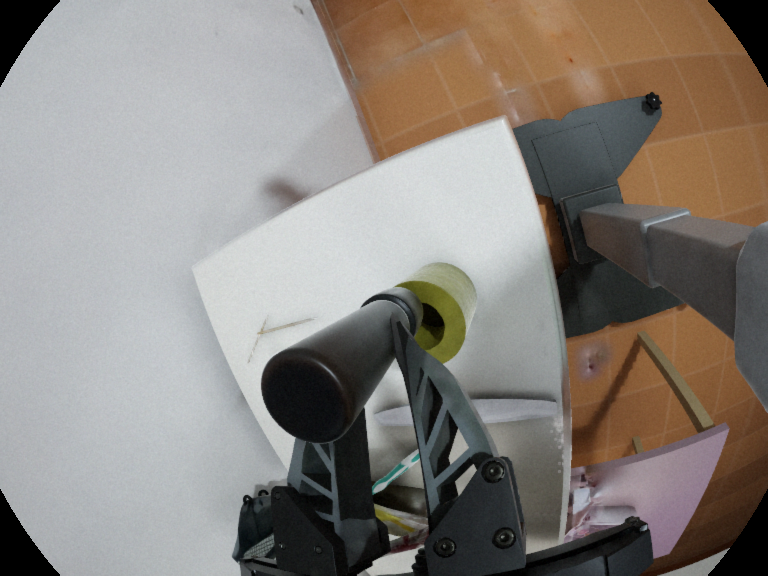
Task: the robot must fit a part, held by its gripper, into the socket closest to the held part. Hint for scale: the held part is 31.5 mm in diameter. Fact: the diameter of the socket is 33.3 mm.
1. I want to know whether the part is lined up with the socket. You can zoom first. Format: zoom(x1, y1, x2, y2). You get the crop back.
zoom(200, 160, 480, 440)
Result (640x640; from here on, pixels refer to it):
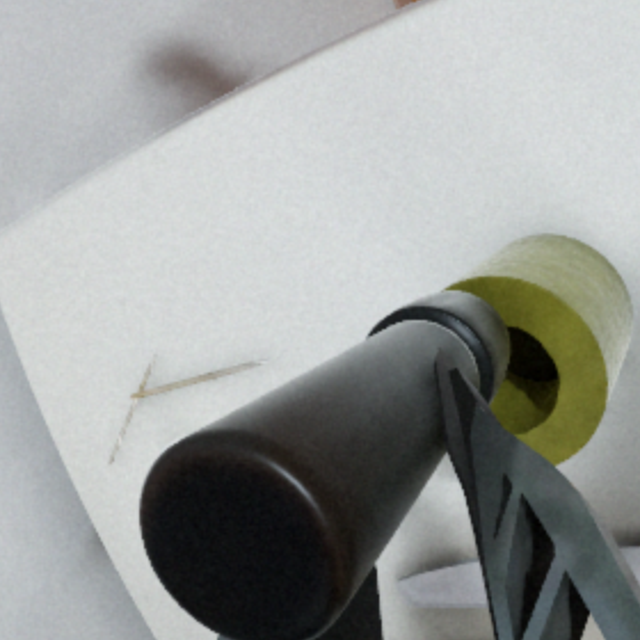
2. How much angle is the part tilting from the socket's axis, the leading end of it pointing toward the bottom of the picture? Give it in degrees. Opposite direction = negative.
+10
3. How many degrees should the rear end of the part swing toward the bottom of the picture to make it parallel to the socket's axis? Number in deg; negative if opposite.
+10
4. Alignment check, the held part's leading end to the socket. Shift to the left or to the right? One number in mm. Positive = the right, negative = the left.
+11.8
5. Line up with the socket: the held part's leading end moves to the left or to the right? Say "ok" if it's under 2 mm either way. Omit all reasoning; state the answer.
Right
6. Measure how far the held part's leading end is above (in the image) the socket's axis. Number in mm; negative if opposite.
+10.0
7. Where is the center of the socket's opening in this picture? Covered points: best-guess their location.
(500, 381)
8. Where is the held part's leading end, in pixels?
(454, 346)
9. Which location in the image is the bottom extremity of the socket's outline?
(497, 434)
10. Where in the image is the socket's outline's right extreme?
(559, 390)
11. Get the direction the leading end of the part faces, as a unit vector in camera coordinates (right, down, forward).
[0.24, -0.11, 0.96]
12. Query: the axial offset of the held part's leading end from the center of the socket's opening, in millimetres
4.9
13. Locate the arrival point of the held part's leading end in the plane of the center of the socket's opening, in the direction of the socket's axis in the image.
(460, 340)
